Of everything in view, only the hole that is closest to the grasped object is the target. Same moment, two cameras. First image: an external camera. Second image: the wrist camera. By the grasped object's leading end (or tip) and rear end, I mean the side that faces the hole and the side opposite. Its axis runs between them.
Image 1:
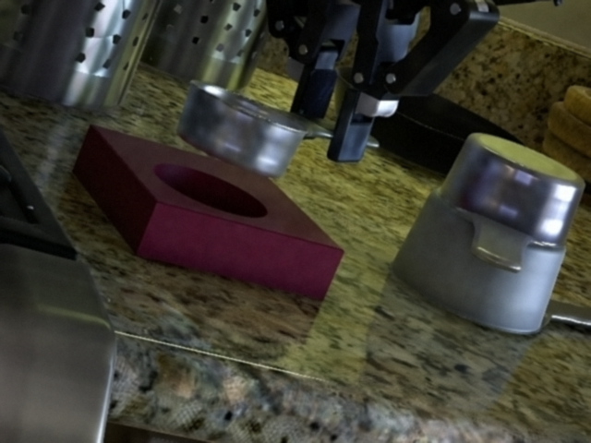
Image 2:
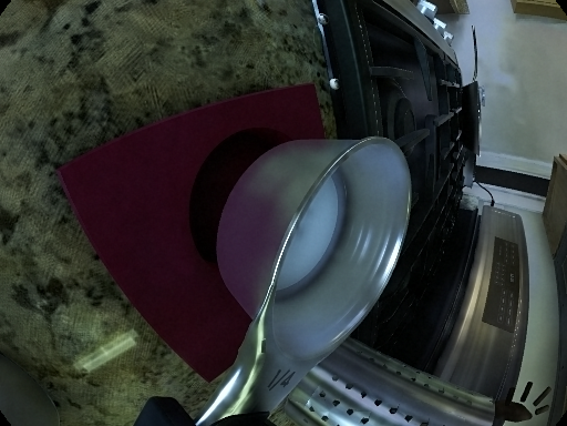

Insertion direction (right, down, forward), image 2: [-0.68, -0.19, 0.71]
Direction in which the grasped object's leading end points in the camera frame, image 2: [-0.65, -0.28, 0.70]
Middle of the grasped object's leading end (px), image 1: [228, 156]
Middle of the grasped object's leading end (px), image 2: [293, 228]
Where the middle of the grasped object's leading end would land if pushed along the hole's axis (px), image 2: [259, 216]

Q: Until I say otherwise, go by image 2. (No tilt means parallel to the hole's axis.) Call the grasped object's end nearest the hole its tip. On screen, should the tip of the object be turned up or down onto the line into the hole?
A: down
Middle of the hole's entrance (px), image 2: [263, 207]
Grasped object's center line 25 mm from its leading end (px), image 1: [249, 107]
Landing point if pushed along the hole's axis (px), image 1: [214, 189]
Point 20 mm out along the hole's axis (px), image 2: [304, 218]
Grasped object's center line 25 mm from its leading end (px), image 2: [361, 260]
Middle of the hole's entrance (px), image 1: [210, 190]
